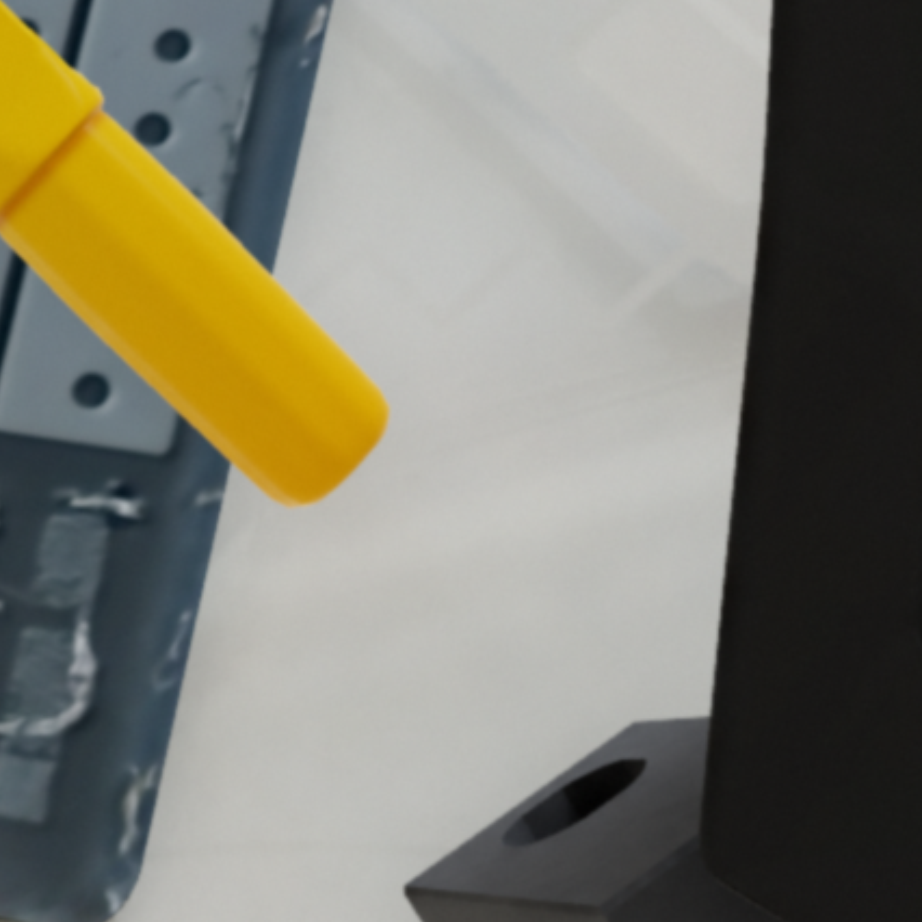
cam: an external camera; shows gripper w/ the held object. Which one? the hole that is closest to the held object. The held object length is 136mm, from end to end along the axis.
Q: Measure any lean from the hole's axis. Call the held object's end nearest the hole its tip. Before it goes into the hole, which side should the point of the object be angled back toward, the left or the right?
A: It should be angled back toward the left.
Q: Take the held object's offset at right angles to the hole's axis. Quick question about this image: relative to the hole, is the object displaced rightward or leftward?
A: It's displaced leftward.
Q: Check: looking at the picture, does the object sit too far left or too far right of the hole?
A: Too far left
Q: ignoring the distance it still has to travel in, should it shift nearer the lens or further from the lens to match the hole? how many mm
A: further from the lens, 2.6 mm
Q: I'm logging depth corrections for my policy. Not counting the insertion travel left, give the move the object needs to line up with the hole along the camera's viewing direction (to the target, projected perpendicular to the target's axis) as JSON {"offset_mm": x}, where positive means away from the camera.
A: {"offset_mm": 2.6}
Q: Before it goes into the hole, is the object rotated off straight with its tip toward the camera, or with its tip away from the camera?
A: It's rotated with its tip away from the camera.
